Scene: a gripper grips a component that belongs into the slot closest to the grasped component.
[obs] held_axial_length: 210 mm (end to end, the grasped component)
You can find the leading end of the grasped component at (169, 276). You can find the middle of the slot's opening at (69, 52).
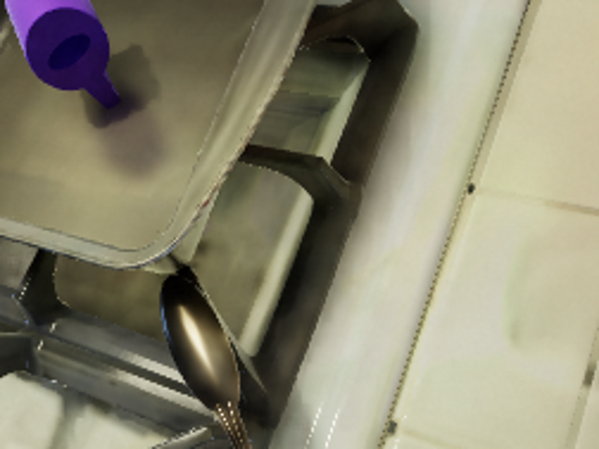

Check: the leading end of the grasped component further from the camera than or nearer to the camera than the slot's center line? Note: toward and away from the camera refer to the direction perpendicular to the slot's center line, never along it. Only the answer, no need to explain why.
further
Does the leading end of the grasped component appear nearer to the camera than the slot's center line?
no
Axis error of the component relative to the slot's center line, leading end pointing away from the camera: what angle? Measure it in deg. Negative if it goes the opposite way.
-3.1
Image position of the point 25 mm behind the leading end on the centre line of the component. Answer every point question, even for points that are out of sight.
(193, 331)
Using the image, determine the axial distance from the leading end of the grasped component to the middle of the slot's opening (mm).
121.1
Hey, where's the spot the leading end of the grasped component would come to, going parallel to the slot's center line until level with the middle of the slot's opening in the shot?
(78, 74)
